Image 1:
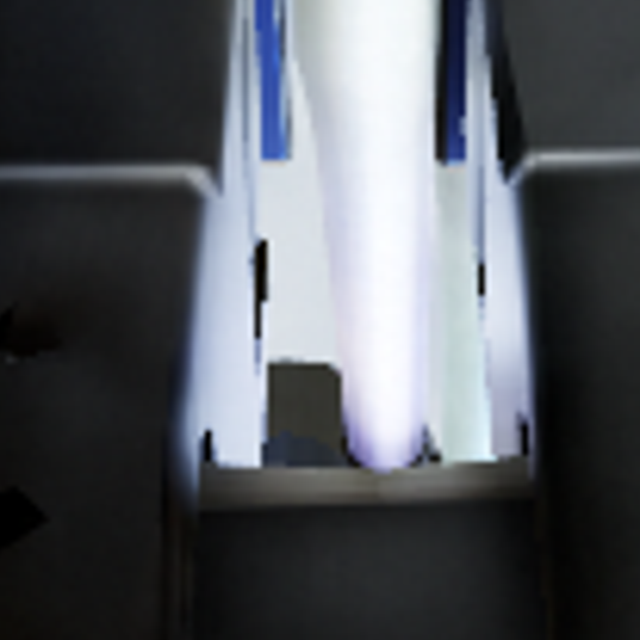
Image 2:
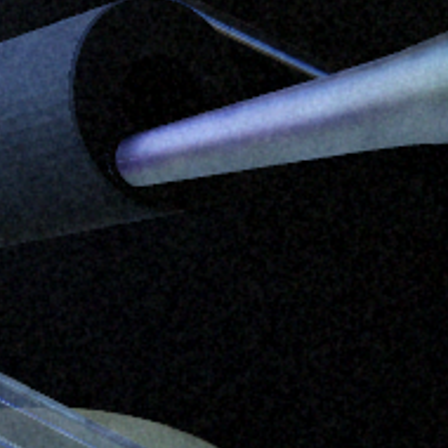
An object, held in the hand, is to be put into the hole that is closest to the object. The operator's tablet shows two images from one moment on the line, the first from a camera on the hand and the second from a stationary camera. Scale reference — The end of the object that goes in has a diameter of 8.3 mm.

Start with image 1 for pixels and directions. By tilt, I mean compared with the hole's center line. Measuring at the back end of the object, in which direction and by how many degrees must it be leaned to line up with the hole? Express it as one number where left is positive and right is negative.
-2°
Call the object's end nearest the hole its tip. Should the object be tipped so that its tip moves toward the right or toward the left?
Its tip should move toward the left.
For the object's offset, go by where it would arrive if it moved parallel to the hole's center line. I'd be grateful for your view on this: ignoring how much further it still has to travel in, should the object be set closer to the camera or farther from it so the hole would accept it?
closer
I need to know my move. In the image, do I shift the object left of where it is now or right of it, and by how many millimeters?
Left of it, 6.7 mm
